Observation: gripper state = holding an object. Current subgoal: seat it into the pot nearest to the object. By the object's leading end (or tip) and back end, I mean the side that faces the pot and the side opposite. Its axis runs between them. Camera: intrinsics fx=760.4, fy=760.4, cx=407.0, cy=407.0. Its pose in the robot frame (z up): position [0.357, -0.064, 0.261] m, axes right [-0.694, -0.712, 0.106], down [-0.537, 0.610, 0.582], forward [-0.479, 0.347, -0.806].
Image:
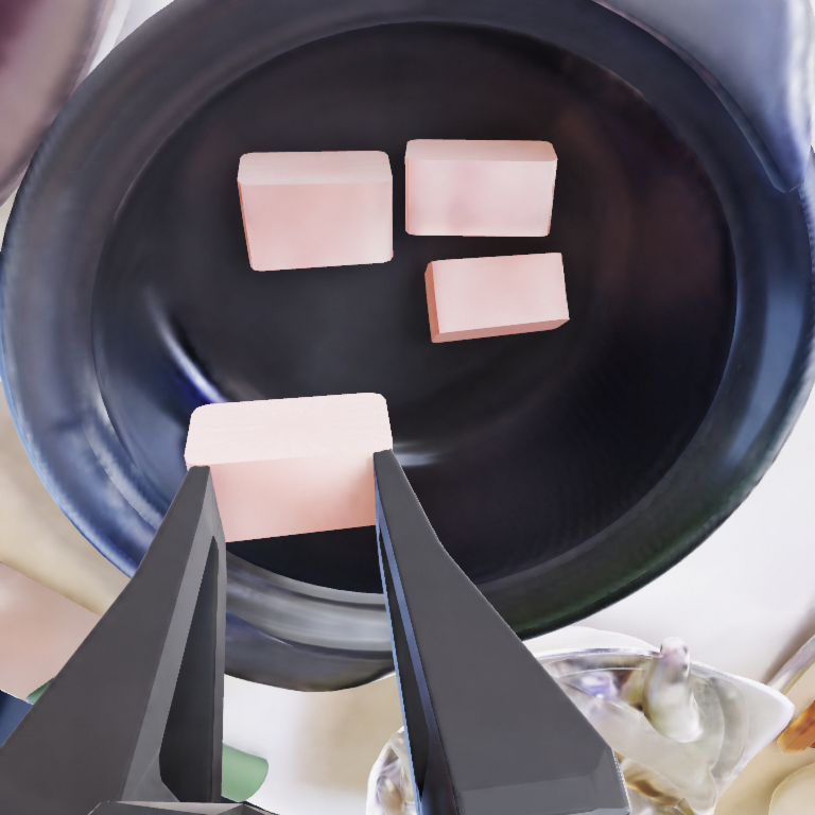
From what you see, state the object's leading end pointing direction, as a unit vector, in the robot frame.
[0.02, 0.00, -1.00]

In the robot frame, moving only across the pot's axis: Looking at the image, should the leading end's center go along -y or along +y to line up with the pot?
-y

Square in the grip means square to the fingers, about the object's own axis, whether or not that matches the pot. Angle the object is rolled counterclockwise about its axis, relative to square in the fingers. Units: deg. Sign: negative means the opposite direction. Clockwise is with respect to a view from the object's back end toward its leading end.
1

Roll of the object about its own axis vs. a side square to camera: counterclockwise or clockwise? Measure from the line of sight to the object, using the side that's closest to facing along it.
Counterclockwise

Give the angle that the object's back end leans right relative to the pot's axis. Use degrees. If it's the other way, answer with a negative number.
1

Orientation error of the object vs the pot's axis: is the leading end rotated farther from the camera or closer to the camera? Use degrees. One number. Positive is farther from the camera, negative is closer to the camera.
-1

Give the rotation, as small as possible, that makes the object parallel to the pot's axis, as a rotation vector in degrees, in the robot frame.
[0, 1, 0]

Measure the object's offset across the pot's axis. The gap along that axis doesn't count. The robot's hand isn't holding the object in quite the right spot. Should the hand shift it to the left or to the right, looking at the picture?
It should shift it to the right.

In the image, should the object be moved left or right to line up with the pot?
Right

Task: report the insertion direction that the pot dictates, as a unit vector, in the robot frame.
[0.00, 0.00, -1.00]

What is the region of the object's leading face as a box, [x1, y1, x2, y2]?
[195, 389, 384, 481]

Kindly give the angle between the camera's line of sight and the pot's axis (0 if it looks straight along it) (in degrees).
36

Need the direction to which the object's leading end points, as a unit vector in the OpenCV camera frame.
[-0.12, -0.59, 0.80]

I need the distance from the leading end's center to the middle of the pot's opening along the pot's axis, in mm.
10.9

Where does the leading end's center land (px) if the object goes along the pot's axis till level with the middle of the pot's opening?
x=295, y=407

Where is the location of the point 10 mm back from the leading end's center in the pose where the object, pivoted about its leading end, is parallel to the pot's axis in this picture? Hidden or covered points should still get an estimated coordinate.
x=294, y=467

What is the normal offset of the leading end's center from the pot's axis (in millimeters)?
28.8
